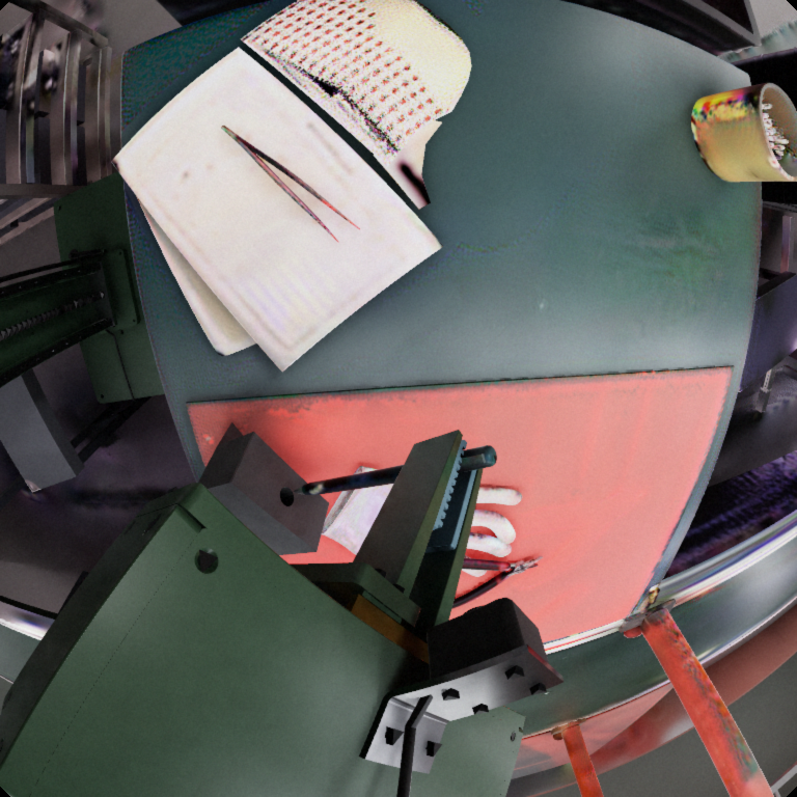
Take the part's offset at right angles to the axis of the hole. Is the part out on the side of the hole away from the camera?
Yes
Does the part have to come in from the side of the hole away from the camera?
Yes
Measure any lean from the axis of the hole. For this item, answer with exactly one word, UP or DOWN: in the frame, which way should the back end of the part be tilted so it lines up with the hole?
UP
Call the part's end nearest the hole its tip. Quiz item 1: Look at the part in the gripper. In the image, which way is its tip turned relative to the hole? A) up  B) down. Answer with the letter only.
A
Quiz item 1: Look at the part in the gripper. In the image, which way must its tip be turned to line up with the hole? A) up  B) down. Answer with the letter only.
B
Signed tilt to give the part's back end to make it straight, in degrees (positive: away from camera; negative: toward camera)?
+14.9°
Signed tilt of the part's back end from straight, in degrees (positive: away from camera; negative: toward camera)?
-14.9°
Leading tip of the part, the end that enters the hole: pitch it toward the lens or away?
Toward the lens
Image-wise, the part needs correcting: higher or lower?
Lower
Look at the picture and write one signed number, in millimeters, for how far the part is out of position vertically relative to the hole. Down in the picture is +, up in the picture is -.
-2.2 mm
